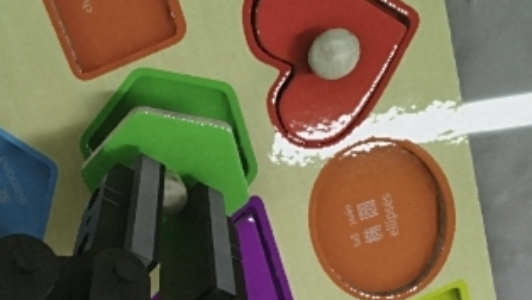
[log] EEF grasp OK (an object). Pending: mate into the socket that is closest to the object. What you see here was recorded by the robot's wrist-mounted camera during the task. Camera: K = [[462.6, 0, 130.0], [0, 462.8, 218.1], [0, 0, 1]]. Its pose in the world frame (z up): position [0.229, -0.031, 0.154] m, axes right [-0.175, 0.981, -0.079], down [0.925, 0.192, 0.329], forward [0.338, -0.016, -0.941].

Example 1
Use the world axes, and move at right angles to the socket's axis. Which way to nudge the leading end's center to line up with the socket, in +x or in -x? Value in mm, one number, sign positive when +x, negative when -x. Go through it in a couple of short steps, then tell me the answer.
Move right ≈ 0.4 mm, along [-0.18, 0.98, 0.00]
Move down in the image ≈ -3.6 mm, along [0.98, 0.18, 0.00]
x: 0.4 × -0.18 + -3.6 × 0.98 = -3.6 mm
Final answer: -3.6
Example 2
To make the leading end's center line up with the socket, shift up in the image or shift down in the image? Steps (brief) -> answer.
Leading end at (166, 179), socket at (168, 157)
Gap along the axis ≈ 13.8 mm
Pushed straight in, it lands at (166, 168)
Its miss has a component of 11.0 px down in the image
Scale that way ≈ 3.03 px/mm
Offset = 11.0 / 3.03 = 3.6 mm
Final answer: Up
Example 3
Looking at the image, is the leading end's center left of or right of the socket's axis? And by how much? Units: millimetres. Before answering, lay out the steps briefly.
Leading end at (166, 179), socket at (168, 157)
Gap along the axis ≈ 13.8 mm
Pushed straight in, it lands at (166, 168)
Its miss has a component of 1.4 px left
Scale that way ≈ 3.09 px/mm
Offset = 1.4 / 3.09 = 0.5 mm
Final answer: 0.5 mm left
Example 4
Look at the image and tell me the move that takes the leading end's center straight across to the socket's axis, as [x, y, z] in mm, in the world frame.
[-3.7, -0.2, 0.0]
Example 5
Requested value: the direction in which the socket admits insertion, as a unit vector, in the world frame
[0.00, 0.00, -1.00]
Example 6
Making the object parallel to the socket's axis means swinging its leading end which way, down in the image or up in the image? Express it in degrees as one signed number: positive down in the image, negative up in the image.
22
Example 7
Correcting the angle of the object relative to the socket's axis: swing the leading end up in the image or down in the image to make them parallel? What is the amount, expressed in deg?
22 deg down
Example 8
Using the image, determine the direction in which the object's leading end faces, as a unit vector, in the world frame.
[-0.36, -0.08, -0.93]
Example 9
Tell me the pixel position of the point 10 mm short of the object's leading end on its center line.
(166, 200)
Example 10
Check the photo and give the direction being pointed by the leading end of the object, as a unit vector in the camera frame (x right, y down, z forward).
[0.06, -0.66, 0.75]
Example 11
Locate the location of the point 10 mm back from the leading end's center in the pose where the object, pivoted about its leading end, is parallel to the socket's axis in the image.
(166, 187)
